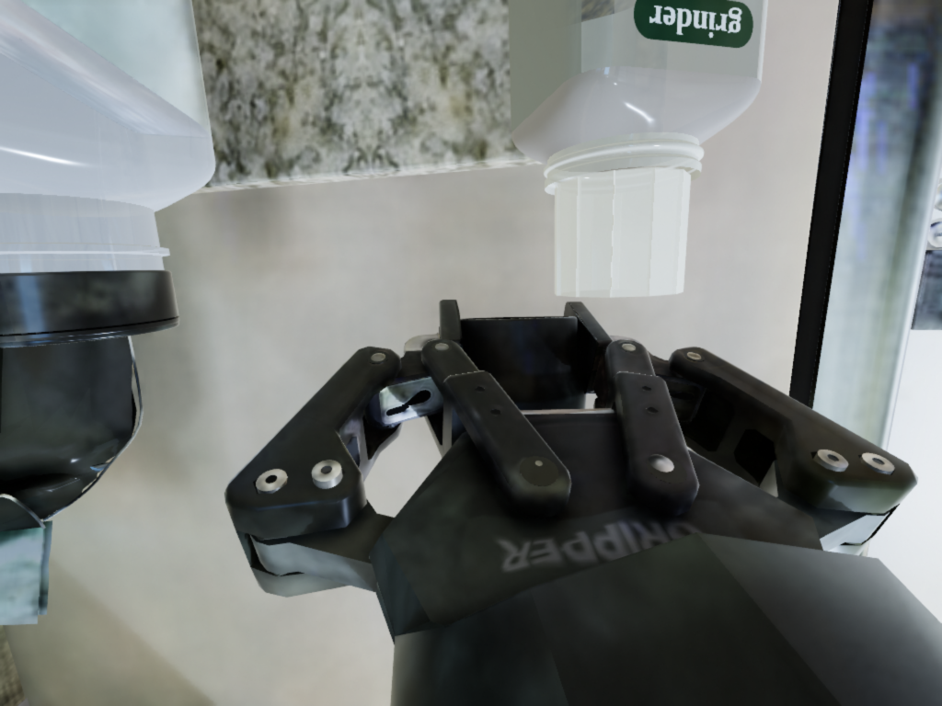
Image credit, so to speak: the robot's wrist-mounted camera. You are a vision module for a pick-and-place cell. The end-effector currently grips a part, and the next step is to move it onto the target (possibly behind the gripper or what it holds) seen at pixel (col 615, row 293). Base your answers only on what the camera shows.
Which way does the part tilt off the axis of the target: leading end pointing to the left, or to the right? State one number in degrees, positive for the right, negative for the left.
-0.8
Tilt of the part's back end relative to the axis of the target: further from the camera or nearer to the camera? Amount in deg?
nearer, 5.6°
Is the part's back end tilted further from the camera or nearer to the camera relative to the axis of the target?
nearer
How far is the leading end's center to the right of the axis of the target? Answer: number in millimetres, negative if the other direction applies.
-35.7
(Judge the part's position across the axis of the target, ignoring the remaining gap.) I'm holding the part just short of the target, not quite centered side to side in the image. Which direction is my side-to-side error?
Leftward.
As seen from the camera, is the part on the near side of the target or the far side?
far
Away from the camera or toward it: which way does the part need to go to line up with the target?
toward
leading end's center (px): (514, 317)
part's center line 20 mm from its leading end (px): (515, 368)
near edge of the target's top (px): (623, 297)
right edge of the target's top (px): (680, 291)
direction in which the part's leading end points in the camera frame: [-0.03, -0.99, -0.10]
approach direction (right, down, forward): [-0.03, -0.98, -0.20]
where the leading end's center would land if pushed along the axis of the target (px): (513, 293)
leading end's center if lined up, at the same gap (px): (614, 319)
